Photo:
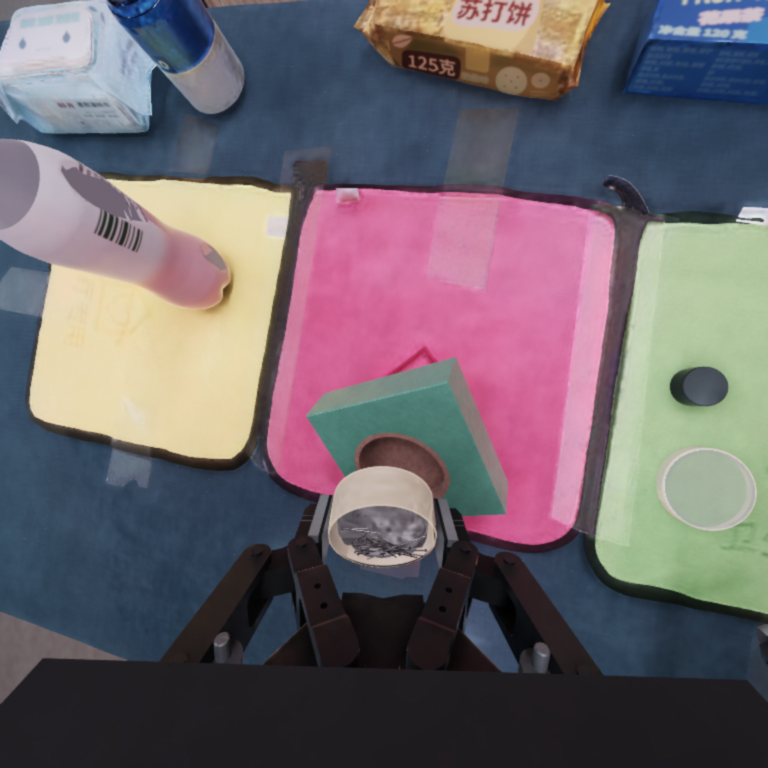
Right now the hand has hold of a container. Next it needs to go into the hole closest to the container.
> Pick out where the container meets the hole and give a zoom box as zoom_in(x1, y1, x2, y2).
zoom_in(280, 380, 500, 600)
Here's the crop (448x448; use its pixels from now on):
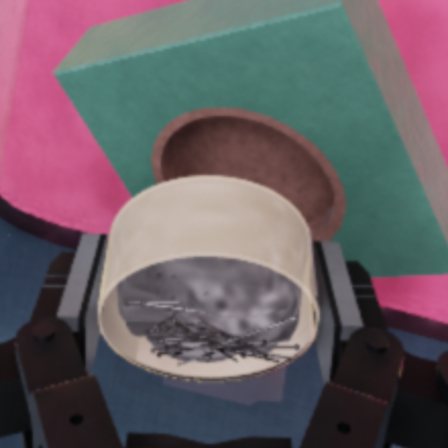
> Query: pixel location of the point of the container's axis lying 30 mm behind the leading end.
(208, 342)
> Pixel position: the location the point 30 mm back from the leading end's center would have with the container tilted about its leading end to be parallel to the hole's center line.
(172, 334)
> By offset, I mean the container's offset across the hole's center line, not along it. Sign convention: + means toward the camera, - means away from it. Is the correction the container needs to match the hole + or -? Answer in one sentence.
The correction is -.
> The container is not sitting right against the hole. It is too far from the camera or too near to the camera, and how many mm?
Too near to the camera, by 9.8 mm.
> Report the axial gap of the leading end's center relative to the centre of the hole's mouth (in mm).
33.8 mm
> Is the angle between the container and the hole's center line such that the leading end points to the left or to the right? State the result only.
left
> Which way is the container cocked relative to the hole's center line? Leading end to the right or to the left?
left
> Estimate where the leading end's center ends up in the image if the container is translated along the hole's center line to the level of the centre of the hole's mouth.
(243, 164)
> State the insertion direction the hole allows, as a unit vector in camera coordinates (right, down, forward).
[0.32, -0.52, 0.79]
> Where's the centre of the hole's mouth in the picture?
(244, 186)
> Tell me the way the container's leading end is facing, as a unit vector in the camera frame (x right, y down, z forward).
[0.02, -0.57, 0.82]
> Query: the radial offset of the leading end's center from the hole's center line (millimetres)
10.4 mm
